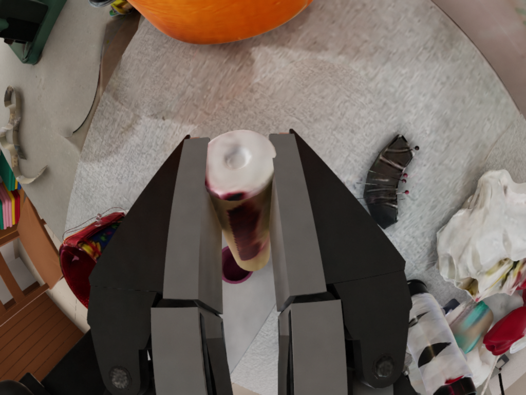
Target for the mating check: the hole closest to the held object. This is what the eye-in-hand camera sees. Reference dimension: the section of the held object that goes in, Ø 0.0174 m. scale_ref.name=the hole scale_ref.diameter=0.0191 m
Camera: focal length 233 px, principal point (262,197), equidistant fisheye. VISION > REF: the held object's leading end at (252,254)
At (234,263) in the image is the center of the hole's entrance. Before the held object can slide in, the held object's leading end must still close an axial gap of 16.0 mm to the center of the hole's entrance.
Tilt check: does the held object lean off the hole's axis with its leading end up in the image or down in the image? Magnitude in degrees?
Down, 4°
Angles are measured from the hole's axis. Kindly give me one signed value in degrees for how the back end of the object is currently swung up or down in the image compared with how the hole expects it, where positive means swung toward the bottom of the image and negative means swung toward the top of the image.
-4°
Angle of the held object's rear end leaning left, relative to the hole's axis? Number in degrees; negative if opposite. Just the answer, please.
+1
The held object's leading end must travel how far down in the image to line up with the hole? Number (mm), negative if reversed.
+1.9
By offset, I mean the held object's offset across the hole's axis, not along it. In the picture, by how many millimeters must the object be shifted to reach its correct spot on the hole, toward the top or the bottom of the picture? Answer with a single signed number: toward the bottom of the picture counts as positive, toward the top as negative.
+1.9 mm
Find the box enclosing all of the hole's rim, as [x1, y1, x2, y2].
[217, 247, 252, 281]
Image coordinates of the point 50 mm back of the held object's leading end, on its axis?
(243,204)
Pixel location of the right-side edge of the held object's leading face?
(269,254)
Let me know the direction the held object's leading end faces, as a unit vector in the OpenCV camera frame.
[0.01, 0.51, 0.86]
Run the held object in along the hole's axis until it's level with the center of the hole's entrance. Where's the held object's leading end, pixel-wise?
(253,260)
